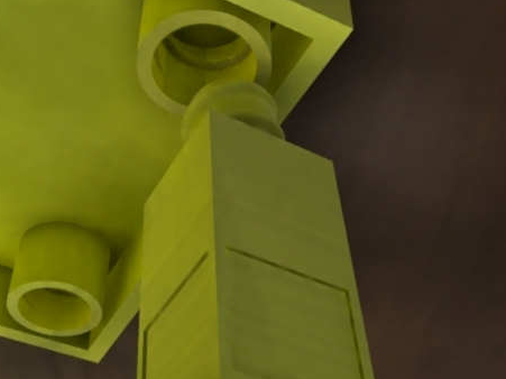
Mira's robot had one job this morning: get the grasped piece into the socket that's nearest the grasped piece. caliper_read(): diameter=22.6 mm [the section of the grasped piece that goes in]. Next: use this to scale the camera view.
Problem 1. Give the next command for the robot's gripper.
Swing the grasped piece's back end 3 degrees to the left and 4 degrees further from the camera, pivoting on its leading end. Shift the grasped piece 7 mm to the left and 7 mm nearer to the camera. Then slide it straight in.
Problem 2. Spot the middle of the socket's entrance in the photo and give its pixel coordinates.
(203, 68)
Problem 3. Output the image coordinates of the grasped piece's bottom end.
(231, 112)
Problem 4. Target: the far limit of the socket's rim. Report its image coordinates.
(203, 109)
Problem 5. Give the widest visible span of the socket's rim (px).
106
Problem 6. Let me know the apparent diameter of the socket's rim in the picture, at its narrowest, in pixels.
85
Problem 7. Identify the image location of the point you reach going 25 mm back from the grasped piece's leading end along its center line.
(236, 182)
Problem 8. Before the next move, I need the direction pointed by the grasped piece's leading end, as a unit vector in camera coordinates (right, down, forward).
[0.00, -0.74, 0.68]
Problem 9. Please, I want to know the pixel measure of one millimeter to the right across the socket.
4.2
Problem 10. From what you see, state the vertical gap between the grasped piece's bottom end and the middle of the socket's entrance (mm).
7
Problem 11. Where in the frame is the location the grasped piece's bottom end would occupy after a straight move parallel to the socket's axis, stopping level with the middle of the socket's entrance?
(232, 92)
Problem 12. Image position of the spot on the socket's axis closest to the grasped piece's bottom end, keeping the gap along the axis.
(202, 87)
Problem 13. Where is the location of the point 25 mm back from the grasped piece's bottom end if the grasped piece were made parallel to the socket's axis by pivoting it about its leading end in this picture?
(230, 188)
